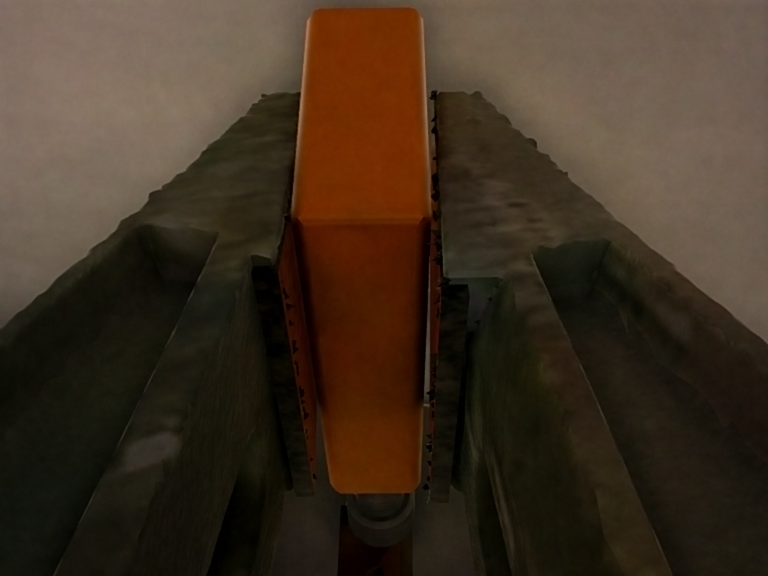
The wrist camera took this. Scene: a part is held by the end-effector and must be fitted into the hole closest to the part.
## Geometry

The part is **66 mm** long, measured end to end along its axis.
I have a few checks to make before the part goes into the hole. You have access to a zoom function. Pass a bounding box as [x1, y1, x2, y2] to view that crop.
[320, 316, 580, 576]
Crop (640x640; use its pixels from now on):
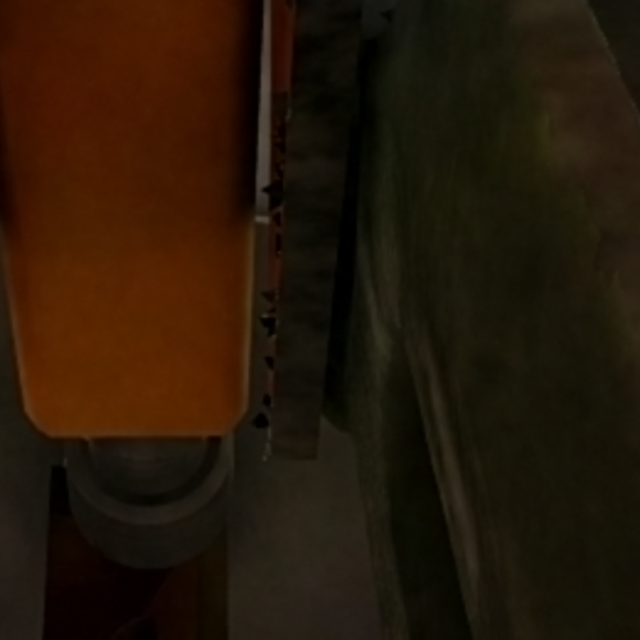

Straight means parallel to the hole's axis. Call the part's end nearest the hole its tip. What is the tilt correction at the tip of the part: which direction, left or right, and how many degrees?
Left, 15°

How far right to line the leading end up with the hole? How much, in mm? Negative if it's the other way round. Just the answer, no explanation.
1

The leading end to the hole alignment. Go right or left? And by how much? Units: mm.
Right, 1 mm

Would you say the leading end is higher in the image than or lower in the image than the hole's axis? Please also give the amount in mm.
Higher, 2 mm

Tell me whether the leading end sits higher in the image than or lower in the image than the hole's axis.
Higher

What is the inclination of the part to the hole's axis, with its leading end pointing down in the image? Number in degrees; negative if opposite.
-2

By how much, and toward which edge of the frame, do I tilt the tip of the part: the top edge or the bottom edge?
2° toward the bottom edge
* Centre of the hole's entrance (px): (138, 564)
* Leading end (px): (150, 494)
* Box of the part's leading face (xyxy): [69, 418, 231, 573]
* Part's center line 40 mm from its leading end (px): (130, 39)
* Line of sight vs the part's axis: 22°
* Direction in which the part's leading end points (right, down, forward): [0.01, 0.60, 0.80]
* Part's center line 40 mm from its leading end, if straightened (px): (433, 31)
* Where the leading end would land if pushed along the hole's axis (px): (128, 530)
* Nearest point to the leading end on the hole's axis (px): (160, 528)
